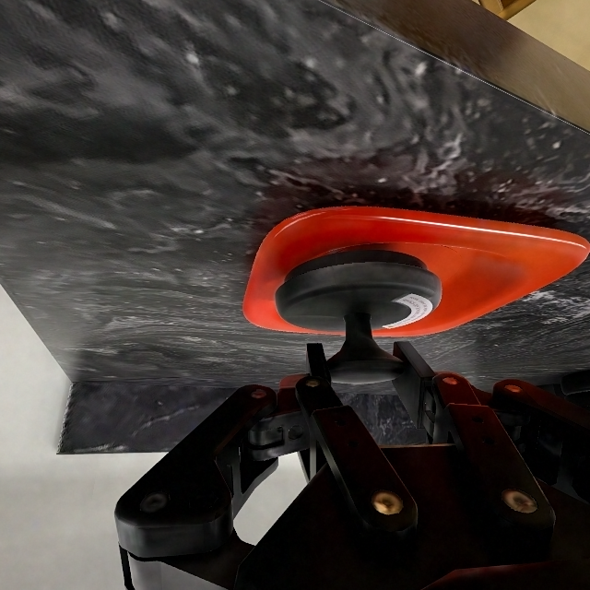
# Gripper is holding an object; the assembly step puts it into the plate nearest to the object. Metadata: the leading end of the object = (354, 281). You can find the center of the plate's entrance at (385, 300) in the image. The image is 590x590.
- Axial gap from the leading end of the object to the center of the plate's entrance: 0.002 m
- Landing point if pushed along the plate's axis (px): (354, 278)
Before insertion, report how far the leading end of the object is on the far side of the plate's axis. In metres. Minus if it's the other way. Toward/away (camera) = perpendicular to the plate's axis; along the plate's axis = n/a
-0.034
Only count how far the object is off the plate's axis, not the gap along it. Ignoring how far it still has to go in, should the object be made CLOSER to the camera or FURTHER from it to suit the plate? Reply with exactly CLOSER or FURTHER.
FURTHER
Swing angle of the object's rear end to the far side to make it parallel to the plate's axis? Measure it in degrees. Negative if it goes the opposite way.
-2
